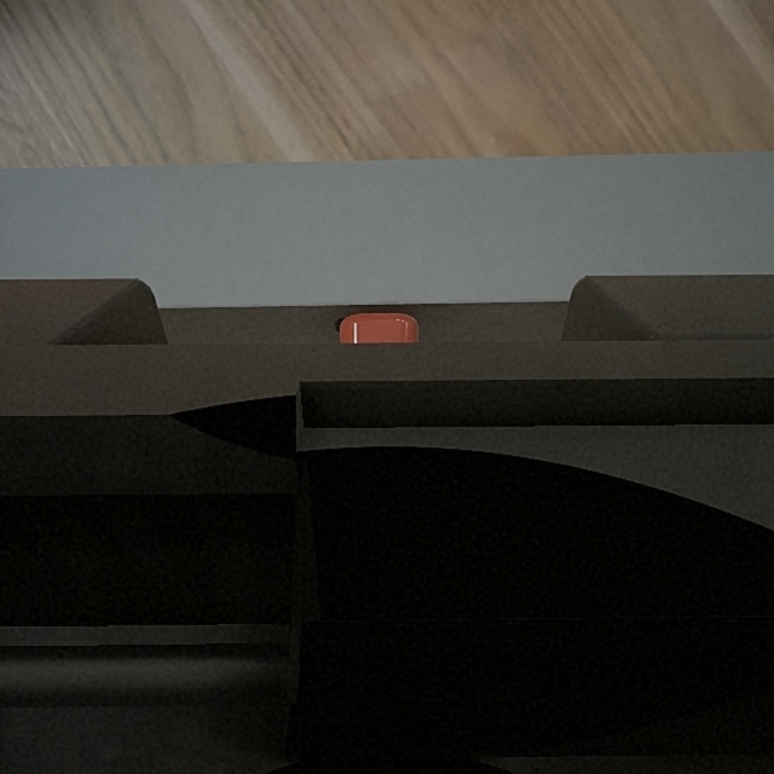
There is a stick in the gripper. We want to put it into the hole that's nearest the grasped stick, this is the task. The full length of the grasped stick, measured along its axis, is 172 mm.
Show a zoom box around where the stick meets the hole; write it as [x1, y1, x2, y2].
[300, 230, 470, 400]
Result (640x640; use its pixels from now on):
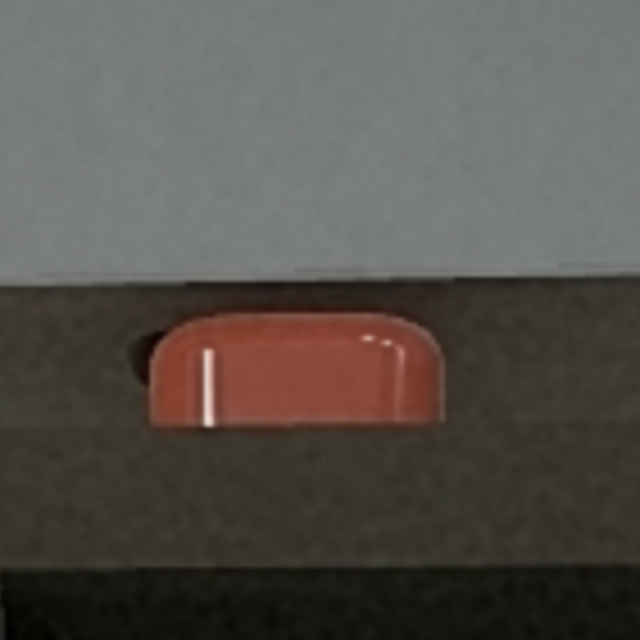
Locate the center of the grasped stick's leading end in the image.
(297, 328)
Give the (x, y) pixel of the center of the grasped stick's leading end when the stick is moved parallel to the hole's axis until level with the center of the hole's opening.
(297, 304)
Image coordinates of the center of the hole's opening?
(274, 362)
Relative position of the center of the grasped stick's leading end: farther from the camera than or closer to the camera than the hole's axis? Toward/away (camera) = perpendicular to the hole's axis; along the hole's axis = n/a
closer
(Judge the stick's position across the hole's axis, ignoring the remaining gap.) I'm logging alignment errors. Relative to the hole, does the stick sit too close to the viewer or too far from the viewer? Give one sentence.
It sits too close to the viewer.
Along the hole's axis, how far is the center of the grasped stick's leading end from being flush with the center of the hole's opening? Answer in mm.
2 mm
